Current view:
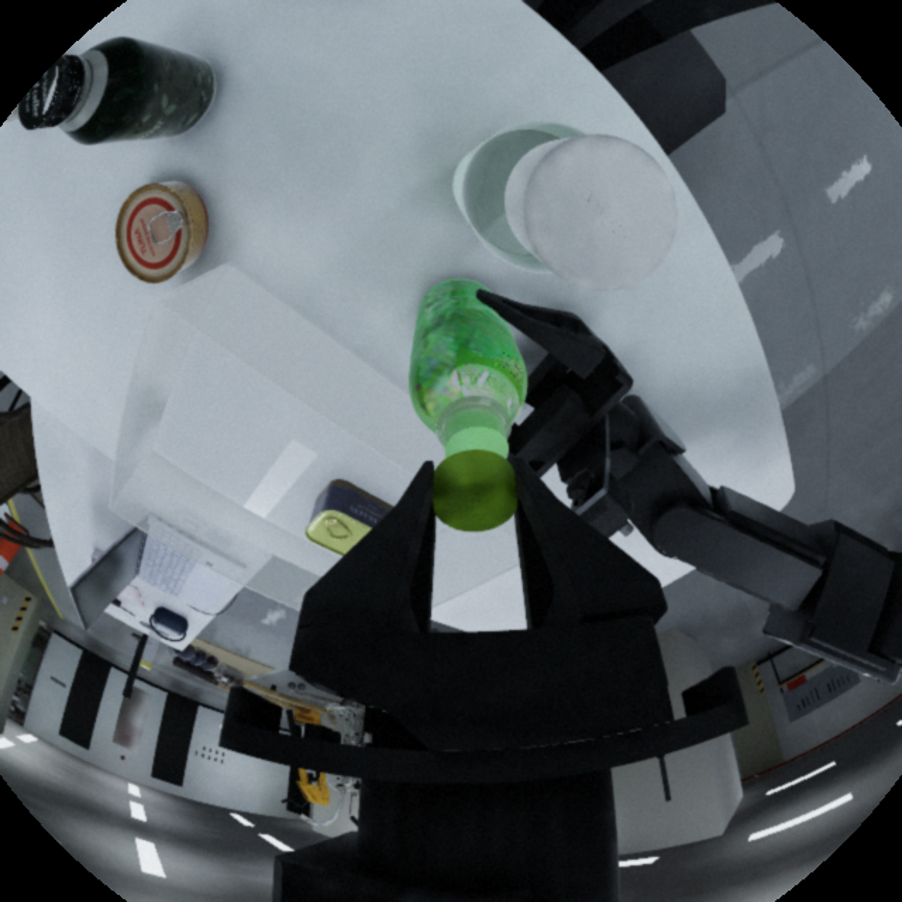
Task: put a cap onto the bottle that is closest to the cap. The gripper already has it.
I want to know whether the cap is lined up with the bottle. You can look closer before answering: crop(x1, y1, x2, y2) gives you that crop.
crop(370, 370, 520, 520)
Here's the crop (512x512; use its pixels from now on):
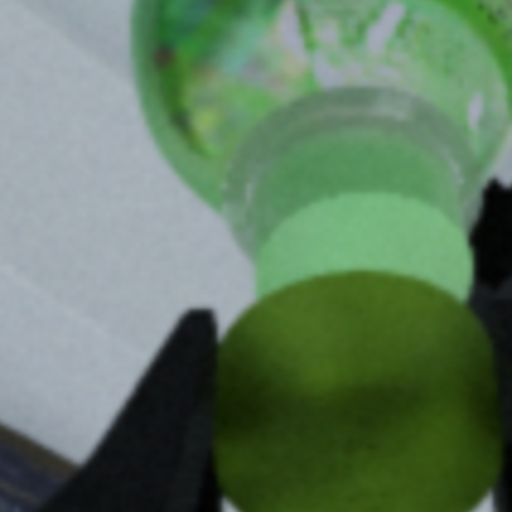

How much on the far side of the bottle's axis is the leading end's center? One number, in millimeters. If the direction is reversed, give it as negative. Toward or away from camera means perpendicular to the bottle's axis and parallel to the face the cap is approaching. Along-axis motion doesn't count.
0

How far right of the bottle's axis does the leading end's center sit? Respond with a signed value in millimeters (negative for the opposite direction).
-2
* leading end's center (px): (354, 374)
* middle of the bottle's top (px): (364, 280)
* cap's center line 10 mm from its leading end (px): (359, 445)
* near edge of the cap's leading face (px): (342, 271)
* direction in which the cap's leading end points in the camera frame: [-0.01, -0.67, 0.74]
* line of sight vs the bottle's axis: 42°

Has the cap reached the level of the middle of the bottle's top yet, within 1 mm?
no
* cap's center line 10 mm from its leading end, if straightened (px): (360, 444)
